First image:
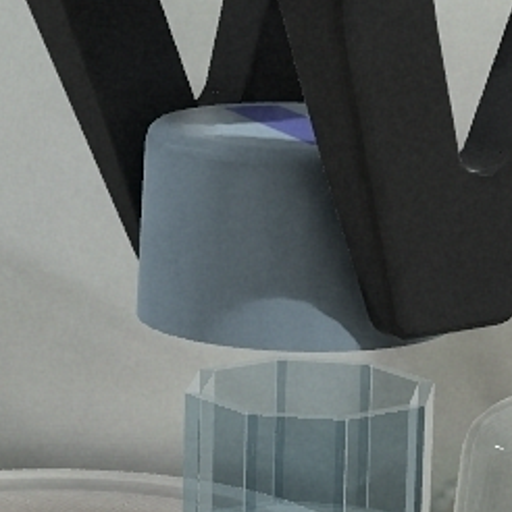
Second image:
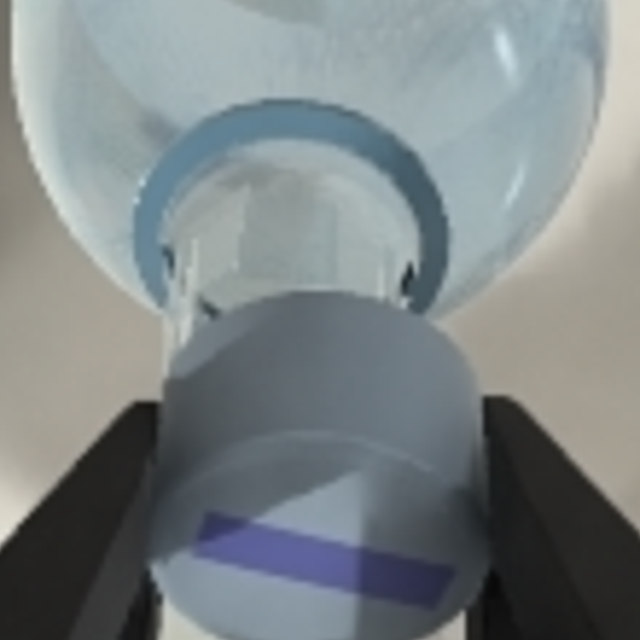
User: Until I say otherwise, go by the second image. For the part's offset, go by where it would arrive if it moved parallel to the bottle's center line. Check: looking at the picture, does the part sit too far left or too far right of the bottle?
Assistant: Too far right

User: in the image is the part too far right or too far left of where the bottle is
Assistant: too far right

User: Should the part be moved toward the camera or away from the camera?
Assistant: toward the camera

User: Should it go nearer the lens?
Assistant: Yes

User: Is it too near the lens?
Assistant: No
